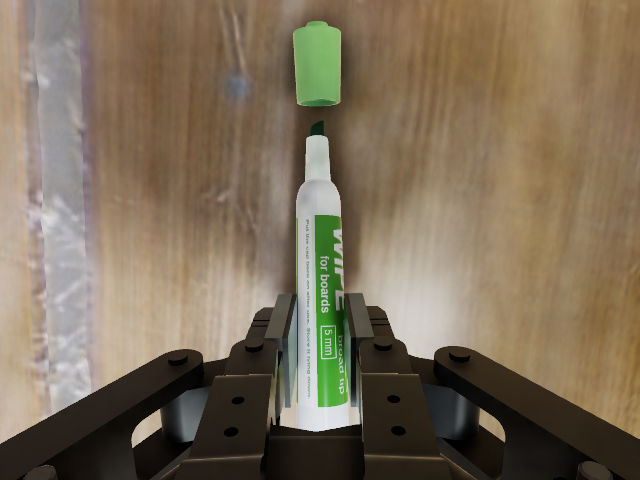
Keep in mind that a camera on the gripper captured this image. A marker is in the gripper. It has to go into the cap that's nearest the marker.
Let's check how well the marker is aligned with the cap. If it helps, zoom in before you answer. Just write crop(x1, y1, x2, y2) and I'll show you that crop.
crop(250, 70, 390, 210)
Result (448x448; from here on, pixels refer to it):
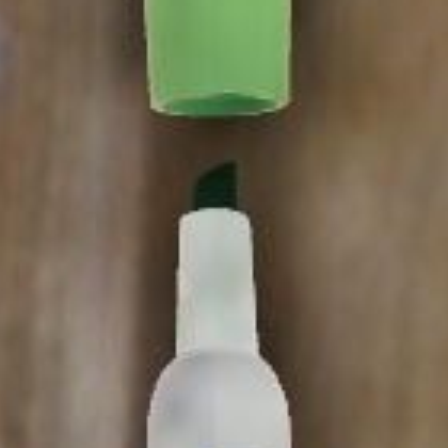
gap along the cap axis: 6.0 mm
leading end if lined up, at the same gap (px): (221, 160)
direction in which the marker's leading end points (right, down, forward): [-0.02, -0.99, 0.10]
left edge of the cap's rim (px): (160, 107)
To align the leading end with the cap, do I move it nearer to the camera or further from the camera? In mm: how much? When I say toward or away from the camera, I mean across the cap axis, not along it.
Hard to tell from this view: probably between 9.0 mm nearer and 1.0 mm further. I'd look again from closer, or from another side.
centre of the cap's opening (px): (219, 105)
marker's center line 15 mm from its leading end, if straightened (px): (224, 294)
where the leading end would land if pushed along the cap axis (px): (220, 108)
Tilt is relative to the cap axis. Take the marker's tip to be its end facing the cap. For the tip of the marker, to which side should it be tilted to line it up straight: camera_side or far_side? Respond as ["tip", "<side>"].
["tip", "camera_side"]
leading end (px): (221, 162)
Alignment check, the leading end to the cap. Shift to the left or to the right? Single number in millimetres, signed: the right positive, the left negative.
0.0
